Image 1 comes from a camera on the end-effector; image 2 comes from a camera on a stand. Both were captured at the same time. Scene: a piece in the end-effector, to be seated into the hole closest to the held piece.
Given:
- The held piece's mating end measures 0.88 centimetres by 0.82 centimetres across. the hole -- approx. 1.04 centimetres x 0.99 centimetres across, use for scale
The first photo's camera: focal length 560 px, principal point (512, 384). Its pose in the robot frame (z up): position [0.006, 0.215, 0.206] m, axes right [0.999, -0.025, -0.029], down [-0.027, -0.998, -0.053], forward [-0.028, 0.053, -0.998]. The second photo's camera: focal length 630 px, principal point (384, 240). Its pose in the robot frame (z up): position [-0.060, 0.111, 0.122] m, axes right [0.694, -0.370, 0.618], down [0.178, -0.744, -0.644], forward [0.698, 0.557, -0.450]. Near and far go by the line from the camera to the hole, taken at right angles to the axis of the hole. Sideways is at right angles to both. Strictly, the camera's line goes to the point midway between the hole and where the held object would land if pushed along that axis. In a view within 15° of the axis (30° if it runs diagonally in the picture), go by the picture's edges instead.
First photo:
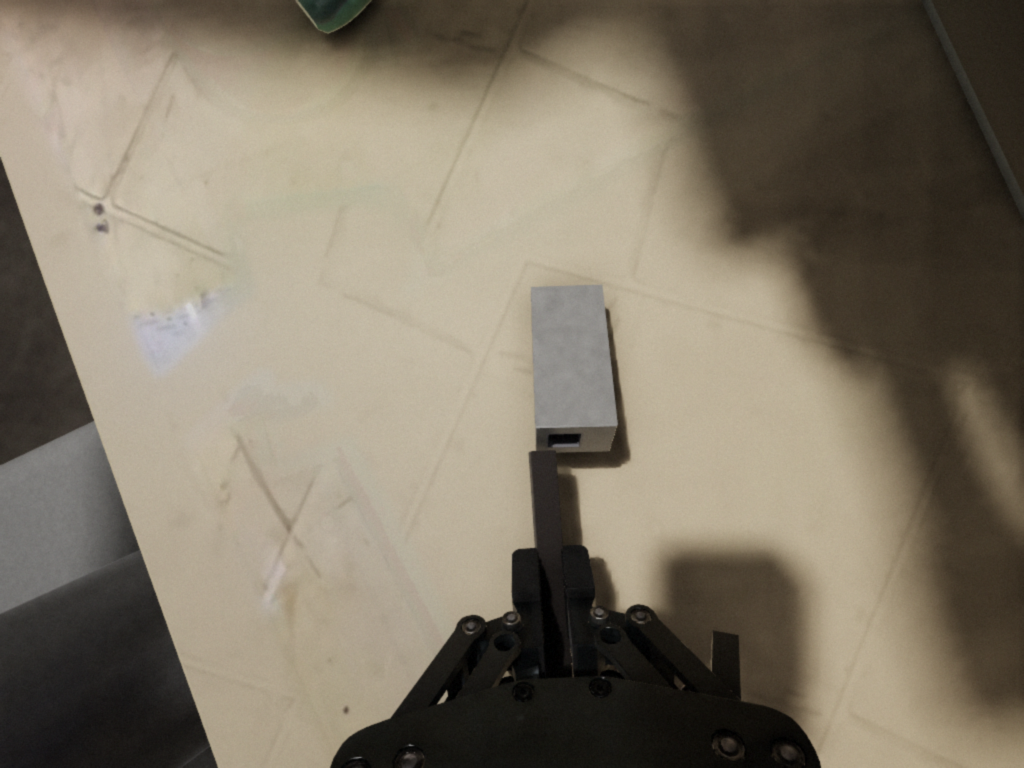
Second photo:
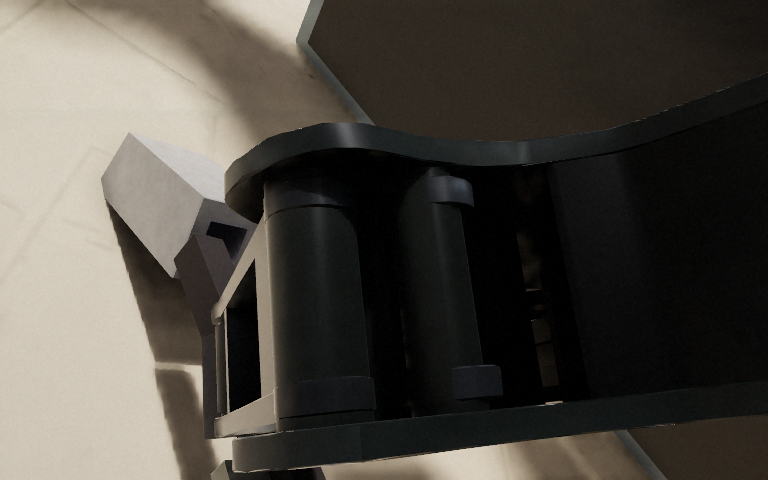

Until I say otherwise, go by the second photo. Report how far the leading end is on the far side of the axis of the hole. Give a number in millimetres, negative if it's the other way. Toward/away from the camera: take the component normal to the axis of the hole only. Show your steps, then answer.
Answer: The second photo: leading end at (198, 248), hole at (221, 245)
The first photo: leading end at (541, 450), hole at (564, 440)
Let g be the gap along the axis, d the offset away from the second photo's camera, and s the offset downward in the second photo
s ≈ 4.3 mm
In the second photo it looks -3.1 mm out along the axis: 0.57 g + 0.82 d - 0.02 s = -3.1
In the first photo it looks 2.7 mm out along the axis: 0.92 g + 0.21 d + 0.32 s = 2.7
Solving: g = 2.7 mm, d = -5.6 mm
=> -5.6
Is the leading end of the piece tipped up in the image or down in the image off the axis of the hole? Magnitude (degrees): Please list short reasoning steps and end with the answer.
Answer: Leading end at (198, 248)
10 mm back along its center line: (210, 281)
If it were straight, that would be at (216, 267)
The difference has a component of 14.4 px down in the image
At about 4.82 px/mm, that's 14.4 / 4.82 = 3.0 mm
Its tail end leans asin(3.0 / 10) = 17° that way, so its leading end points up in the image
=> up, 17°
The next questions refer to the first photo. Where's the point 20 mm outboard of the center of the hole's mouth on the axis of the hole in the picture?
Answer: (567, 504)
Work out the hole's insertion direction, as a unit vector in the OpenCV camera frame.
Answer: [-0.01, -0.88, 0.48]
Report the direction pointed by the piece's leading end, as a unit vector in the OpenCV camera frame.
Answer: [-0.05, -0.99, 0.13]
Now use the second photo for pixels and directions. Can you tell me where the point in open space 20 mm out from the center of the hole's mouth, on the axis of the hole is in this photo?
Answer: (261, 283)
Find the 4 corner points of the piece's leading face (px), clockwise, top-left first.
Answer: (193, 231), (223, 239), (202, 265), (172, 258)
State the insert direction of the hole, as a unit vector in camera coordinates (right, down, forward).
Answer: [-0.60, -0.40, 0.70]
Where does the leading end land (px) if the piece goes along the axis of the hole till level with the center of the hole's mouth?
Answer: (193, 243)
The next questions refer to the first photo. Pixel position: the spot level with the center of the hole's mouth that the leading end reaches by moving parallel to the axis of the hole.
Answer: (541, 442)
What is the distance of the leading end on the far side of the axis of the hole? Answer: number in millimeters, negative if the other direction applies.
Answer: 0.6
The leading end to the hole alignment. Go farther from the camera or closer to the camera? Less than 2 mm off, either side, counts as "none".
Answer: none
